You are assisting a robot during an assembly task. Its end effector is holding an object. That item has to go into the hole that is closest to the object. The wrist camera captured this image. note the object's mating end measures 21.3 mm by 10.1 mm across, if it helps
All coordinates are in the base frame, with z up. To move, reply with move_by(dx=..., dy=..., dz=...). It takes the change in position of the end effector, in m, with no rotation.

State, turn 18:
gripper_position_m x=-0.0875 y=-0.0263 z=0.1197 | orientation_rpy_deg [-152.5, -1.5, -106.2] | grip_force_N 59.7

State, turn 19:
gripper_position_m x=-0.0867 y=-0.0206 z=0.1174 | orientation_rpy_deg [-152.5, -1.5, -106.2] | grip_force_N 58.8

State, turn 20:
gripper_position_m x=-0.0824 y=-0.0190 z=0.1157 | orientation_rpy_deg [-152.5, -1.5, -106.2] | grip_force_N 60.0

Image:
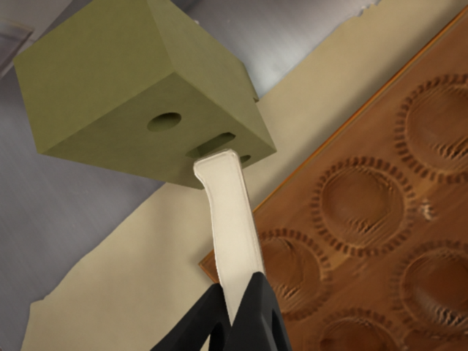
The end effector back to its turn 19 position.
move_by(dx=-0.0043, dy=-0.0016, dz=0.0017)
